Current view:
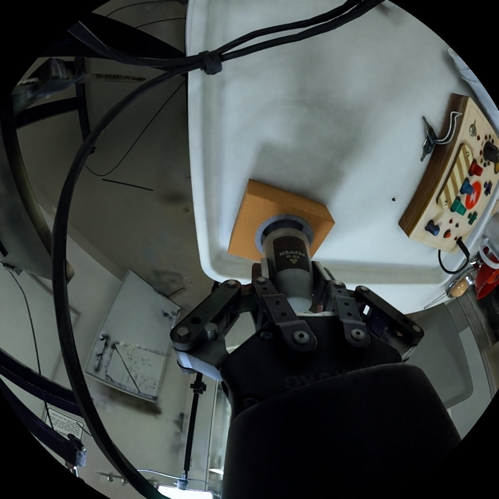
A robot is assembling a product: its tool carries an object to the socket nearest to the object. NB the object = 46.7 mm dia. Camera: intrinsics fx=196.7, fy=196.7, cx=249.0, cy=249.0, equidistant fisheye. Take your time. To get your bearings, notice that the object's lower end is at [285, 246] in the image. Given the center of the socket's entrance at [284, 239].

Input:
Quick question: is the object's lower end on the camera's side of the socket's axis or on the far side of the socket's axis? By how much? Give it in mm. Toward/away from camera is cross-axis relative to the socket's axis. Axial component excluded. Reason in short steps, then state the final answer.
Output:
Leading end at [285, 246], socket at [284, 239]
Gap along the axis ≈ 2.1 mm
Pushed straight in, it lands at [285, 245]
Its miss has a component of 5.5 px away from the camera
Scale that way ≈ 0.79 px/mm
Offset = 5.5 / 0.79 = 7.0 mm
Final answer: Far side, 7.0 mm

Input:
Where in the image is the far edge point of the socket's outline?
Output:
[287, 257]

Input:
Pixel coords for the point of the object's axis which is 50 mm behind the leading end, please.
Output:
[290, 286]

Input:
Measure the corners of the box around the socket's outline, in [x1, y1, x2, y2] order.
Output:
[260, 219, 308, 257]

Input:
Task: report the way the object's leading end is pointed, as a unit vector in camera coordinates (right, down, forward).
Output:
[0.05, -0.65, 0.76]
